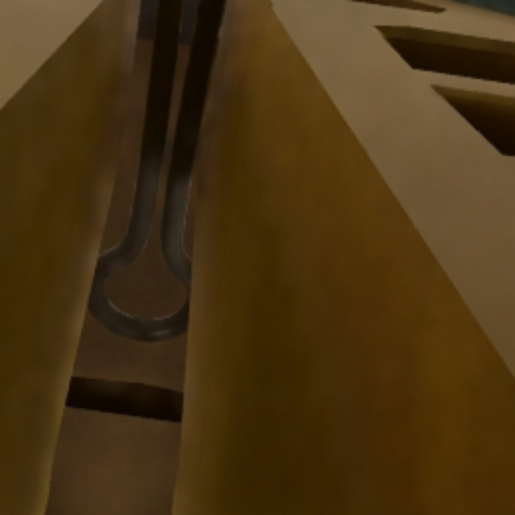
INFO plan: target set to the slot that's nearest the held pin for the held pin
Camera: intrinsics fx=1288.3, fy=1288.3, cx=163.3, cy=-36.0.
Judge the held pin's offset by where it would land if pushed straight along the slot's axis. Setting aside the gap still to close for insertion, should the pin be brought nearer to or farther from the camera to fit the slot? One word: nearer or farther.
farther
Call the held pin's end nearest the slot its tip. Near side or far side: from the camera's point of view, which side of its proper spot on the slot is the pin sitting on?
Near side
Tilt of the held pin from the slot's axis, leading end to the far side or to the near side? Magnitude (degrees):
0°
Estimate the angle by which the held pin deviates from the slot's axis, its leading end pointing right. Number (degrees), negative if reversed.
-1
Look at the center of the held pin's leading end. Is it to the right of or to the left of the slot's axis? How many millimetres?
right, 0.3 mm
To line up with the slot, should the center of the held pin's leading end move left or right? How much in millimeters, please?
left, 0.3 mm
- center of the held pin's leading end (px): (138, 338)
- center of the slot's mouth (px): (125, 398)
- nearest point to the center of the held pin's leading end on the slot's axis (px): (137, 308)
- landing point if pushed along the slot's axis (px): (126, 429)
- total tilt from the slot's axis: 1°
